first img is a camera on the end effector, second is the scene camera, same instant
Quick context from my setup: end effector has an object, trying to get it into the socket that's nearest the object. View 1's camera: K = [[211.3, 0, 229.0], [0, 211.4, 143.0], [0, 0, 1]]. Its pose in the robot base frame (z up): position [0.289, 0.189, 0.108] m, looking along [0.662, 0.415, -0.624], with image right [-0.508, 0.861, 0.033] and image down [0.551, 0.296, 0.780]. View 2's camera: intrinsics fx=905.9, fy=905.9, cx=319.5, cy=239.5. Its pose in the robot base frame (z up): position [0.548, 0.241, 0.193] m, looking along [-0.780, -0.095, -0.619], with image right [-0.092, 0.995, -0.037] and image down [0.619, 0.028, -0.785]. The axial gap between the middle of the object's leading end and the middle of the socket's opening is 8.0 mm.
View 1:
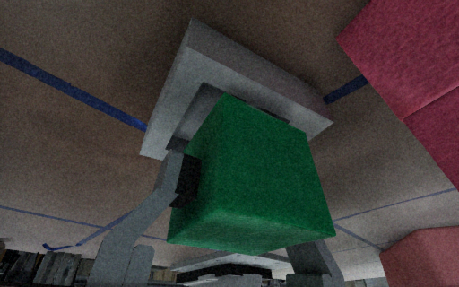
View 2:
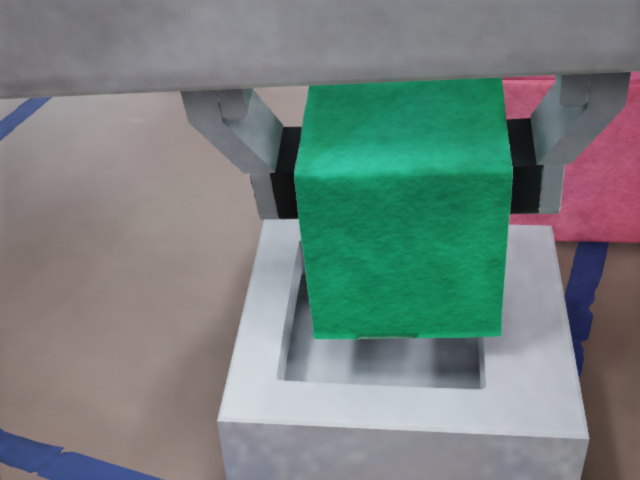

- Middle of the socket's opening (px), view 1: (223, 136)
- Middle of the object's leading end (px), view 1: (239, 143)
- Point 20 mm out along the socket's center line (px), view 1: (223, 165)
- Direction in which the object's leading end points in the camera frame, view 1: [0.05, -0.77, 0.63]
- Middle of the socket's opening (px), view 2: (384, 307)
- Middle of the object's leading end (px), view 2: (406, 268)
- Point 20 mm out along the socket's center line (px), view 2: (384, 248)
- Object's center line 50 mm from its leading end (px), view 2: (395, 107)
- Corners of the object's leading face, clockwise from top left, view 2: (327, 211), (490, 206), (502, 337), (311, 340)
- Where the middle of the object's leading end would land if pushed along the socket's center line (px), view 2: (406, 291)
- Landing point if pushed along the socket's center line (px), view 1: (238, 132)

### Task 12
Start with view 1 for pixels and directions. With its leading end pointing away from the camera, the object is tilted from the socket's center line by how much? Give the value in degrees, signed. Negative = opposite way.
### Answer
1

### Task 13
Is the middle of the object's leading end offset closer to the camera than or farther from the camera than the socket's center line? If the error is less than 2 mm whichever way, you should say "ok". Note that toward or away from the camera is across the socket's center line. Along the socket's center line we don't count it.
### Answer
Closer

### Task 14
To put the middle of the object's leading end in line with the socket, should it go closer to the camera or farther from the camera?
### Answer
Farther

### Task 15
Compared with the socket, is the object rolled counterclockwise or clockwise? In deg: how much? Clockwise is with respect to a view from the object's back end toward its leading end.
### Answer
0 deg

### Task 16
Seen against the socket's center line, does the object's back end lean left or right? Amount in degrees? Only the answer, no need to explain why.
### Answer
Left, 5 deg

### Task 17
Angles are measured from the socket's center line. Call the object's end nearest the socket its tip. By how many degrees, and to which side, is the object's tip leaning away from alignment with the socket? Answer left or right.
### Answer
5 degrees, right

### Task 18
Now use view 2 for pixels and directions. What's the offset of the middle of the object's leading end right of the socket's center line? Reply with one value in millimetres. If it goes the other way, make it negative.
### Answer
5.9
